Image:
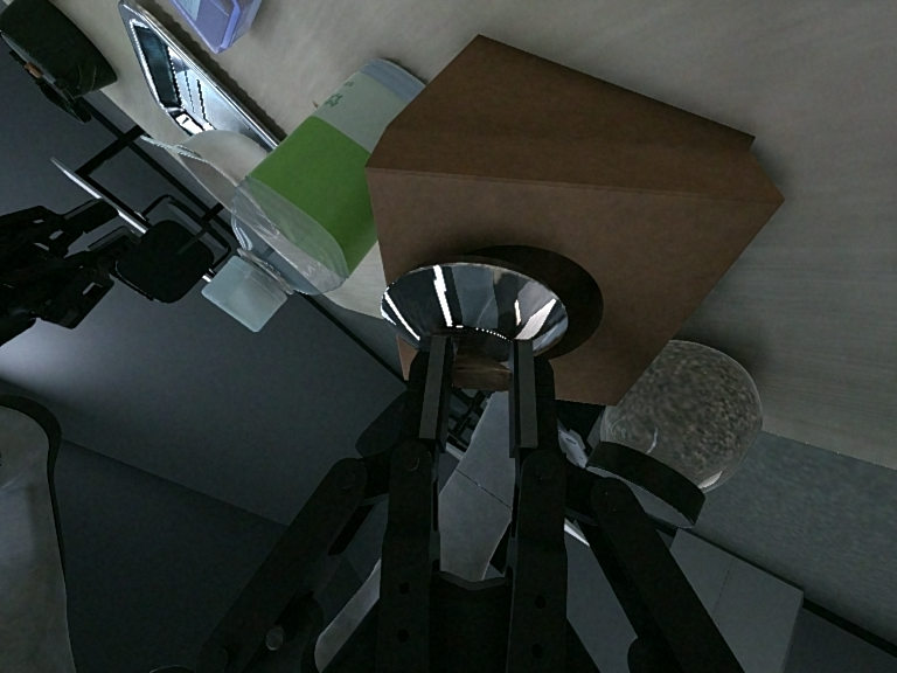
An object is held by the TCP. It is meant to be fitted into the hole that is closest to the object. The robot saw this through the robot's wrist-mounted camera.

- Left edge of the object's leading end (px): (394, 302)
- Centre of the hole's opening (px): (509, 315)
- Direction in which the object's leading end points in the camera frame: [0.13, -0.87, 0.47]
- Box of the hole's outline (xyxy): [423, 245, 603, 364]

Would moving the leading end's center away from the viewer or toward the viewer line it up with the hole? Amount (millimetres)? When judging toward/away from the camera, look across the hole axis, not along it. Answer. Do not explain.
Away, 9 mm

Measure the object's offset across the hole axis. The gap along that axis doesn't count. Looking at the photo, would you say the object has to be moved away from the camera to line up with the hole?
Yes
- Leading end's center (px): (473, 309)

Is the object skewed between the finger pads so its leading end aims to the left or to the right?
Right
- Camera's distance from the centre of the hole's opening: 17.2 cm
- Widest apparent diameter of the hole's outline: 180 px
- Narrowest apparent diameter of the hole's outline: 119 px

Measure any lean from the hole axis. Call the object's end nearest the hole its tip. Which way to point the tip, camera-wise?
Away from the camera.

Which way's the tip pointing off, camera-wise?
Toward the camera.
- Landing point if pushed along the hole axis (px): (474, 299)
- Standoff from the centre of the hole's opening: 6 mm
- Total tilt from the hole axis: 9 degrees
